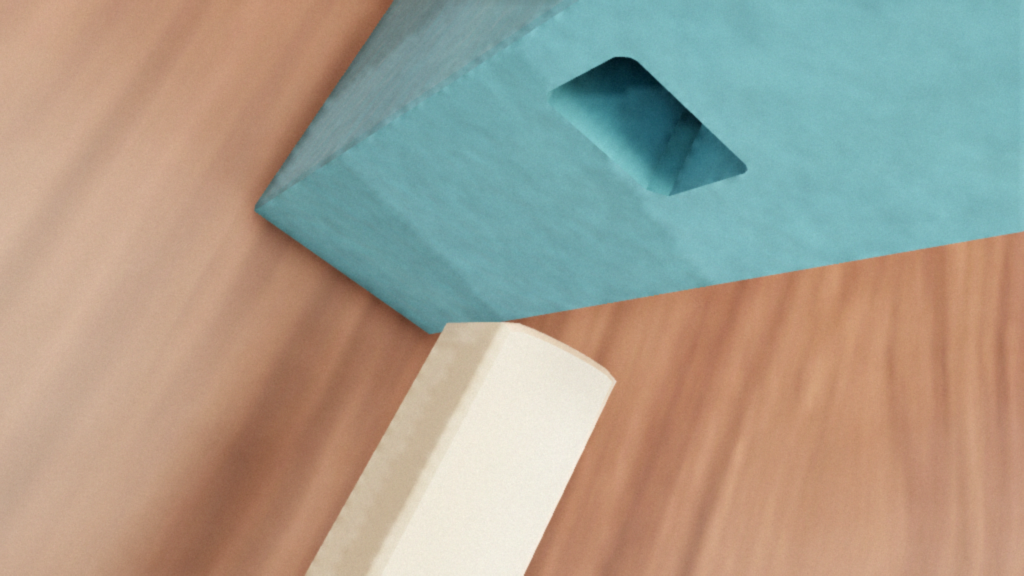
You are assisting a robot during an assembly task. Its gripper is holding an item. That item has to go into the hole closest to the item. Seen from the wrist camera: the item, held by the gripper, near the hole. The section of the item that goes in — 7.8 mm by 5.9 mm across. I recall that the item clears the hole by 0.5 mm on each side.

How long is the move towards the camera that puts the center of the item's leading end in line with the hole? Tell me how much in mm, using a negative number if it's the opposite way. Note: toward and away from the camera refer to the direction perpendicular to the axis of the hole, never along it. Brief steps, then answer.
Leading end at (539, 337), hole at (643, 132)
Gap along the axis ≈ 9.9 mm
Pushed straight in, it lands at (613, 187)
Its miss has a component of 62.9 px away from the camera
Scale that way ≈ 10.46 px/mm
Offset = 62.9 / 10.46 = 6.0 mm
Final answer: 6.0

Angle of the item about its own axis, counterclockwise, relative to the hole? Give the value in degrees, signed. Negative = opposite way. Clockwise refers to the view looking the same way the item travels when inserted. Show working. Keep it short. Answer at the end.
Across its leading end, its midline runs from (490, 296) to (585, 375)
Matched to the hole, that would run from (485, 297) to (590, 375)
So it's rolled about 6° clockwise
Final answer: -6

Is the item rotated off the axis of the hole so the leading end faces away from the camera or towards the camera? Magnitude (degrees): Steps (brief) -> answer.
Leading end at (539, 337)
10 mm back along its center line: (451, 515)
If it were straight, that would be at (452, 515)
The difference has a component of 0.4 px away from the camera
At about 3.29 px/mm, that's 0.4 / 3.29 = 0.1 mm
Its tail end leans asin(0.1 / 10) = 1° that way, so its leading end points towards the camera
Final answer: 1 deg towards

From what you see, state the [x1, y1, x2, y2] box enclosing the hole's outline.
[546, 57, 744, 194]

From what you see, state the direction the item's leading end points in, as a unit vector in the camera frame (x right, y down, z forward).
[0.43, -0.82, 0.37]

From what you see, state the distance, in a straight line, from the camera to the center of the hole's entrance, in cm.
4.7 cm
